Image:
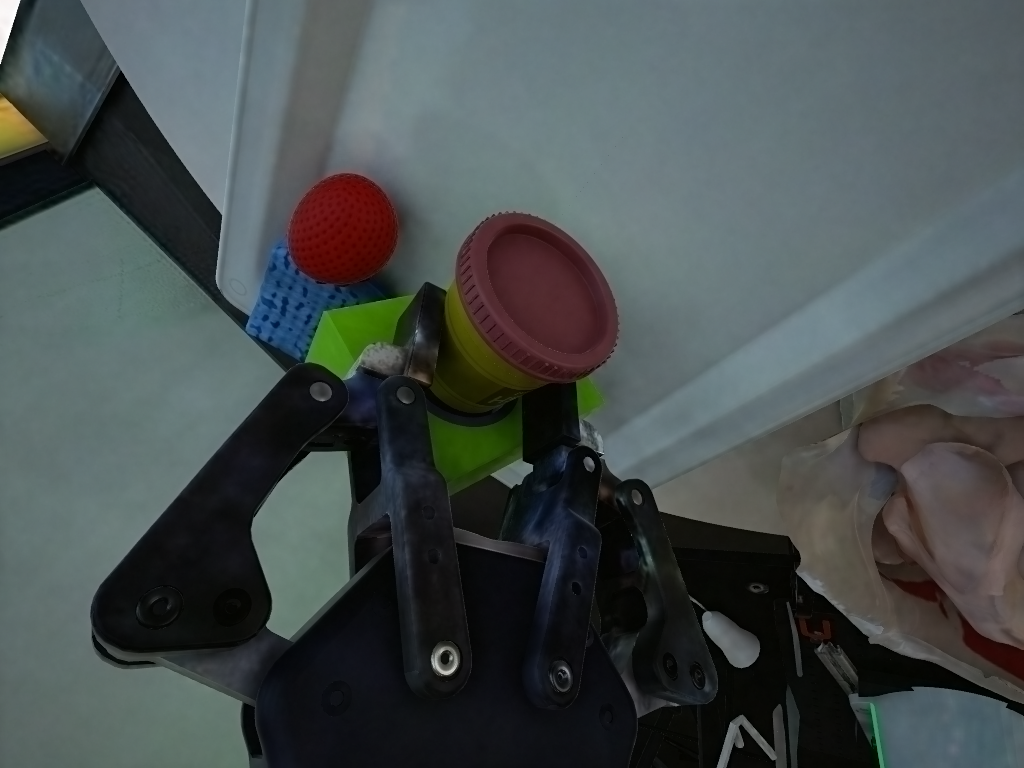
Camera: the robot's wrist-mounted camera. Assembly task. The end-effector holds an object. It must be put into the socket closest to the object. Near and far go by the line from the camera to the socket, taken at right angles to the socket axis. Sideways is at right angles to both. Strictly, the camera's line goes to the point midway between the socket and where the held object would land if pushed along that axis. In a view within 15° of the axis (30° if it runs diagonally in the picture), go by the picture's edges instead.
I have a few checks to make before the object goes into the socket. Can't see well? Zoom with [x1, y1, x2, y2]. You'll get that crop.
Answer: [300, 210, 560, 470]
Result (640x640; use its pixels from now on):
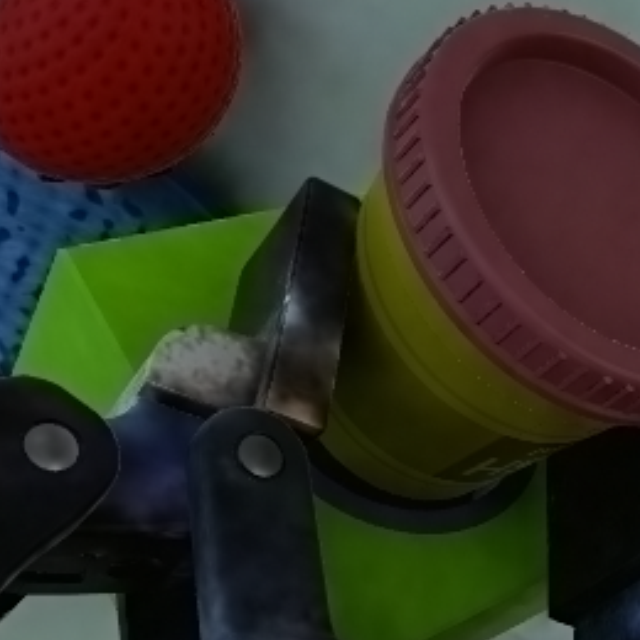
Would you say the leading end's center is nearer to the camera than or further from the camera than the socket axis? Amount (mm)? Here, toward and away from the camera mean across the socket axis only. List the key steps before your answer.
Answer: Leading end at [406, 382], socket at [395, 378]
Gap along the axis ≈ 2.9 mm
Pushed straight in, it lands at [398, 392]
Its miss has a component of 8.8 px nearer to the camera
Scale that way ≈ 5.19 px/mm
Offset = 8.8 / 5.19 = 1.7 mm
Answer: Nearer, 1.7 mm
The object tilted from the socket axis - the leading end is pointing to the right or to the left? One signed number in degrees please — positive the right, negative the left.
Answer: -5
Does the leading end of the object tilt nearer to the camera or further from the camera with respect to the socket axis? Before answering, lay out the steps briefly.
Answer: If it were straight, the object would be seen about 42° from end-on
It's seen about 40° from end-on
Its tail end leans 42 - 40 = 2° nearer to the camera, so its leading end points further from the camera
Answer: Further
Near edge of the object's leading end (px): [339, 464]
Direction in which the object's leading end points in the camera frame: [-0.54, 0.40, 0.74]
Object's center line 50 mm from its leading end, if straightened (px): [592, 153]
